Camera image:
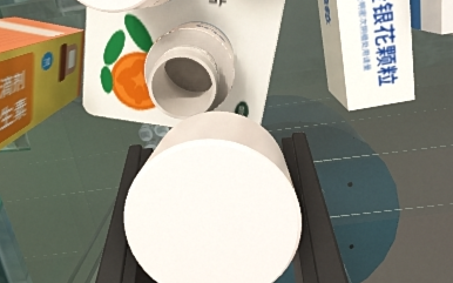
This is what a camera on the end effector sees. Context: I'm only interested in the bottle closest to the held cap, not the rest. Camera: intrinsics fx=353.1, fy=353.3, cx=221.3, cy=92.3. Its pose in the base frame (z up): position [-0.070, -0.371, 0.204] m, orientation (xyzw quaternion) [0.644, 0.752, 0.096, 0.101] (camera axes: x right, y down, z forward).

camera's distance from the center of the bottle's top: 13.6 cm
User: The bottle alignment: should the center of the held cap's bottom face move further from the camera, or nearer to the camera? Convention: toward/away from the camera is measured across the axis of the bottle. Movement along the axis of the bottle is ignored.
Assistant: nearer
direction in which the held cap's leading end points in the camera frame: [0.05, -0.19, 0.98]
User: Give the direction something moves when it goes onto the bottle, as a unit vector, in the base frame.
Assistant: [0.00, 0.00, -1.00]
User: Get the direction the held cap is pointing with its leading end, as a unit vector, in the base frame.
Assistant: [0.09, 0.04, -1.00]
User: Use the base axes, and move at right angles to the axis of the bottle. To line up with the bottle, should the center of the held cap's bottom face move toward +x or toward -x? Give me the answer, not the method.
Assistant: -x
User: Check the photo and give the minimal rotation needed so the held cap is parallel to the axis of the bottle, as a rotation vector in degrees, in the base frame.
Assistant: [-2, 5, 0]
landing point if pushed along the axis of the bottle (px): [222, 131]
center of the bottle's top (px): [182, 87]
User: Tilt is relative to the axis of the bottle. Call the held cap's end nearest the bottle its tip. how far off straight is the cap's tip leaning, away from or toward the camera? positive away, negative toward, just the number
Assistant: +5°
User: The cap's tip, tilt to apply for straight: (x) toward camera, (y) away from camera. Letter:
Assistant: x
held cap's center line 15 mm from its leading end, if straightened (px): [216, 206]
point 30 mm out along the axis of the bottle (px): [168, 113]
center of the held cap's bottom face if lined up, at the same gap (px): [164, 120]
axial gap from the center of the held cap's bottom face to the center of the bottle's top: 35.6 mm
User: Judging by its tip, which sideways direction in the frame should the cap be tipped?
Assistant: Left
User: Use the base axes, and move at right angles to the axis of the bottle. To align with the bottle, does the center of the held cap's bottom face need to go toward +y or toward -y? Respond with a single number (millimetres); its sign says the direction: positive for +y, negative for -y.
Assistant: -17.8
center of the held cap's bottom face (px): [218, 176]
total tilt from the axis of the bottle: 5°
